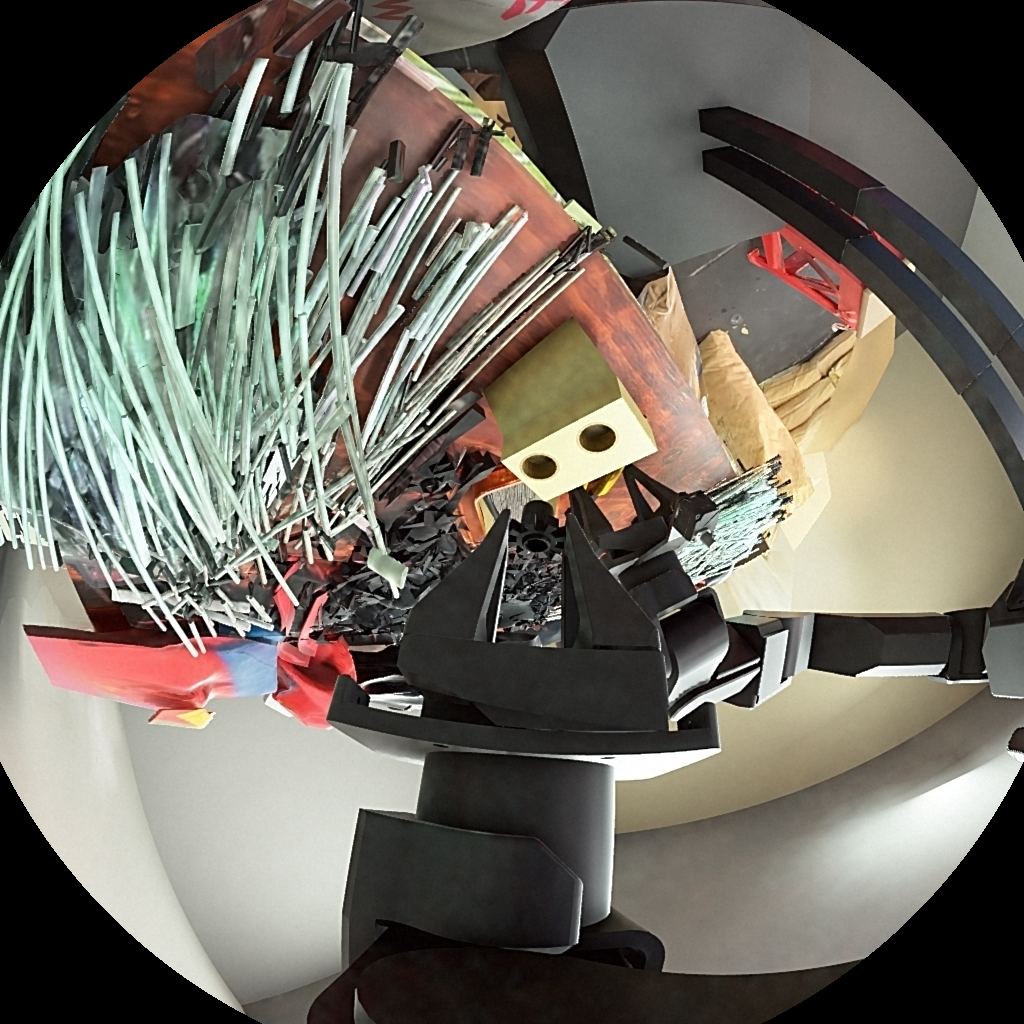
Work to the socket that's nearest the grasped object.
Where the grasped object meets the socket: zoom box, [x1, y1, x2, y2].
[450, 400, 620, 570]
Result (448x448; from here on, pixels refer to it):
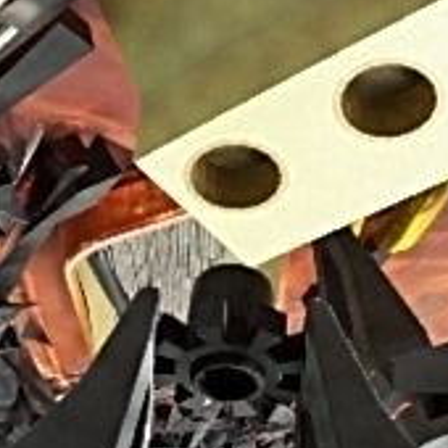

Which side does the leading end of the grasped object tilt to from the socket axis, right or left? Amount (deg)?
Right, 1 degree

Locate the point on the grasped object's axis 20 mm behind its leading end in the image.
[226, 384]

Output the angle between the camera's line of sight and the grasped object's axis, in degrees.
51 degrees

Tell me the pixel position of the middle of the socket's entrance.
[235, 178]

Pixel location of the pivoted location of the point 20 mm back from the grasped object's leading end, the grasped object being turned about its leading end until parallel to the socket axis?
[229, 384]

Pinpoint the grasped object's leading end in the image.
[233, 286]

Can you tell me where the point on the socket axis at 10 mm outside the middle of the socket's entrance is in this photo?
[234, 215]

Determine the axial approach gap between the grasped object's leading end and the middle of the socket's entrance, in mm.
34 mm

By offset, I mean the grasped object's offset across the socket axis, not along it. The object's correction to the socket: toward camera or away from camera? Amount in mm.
Away from camera, 9 mm.

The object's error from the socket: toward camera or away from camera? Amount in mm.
Toward camera, 9 mm.

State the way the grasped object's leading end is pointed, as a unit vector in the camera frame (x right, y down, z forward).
[0.09, -0.78, 0.62]
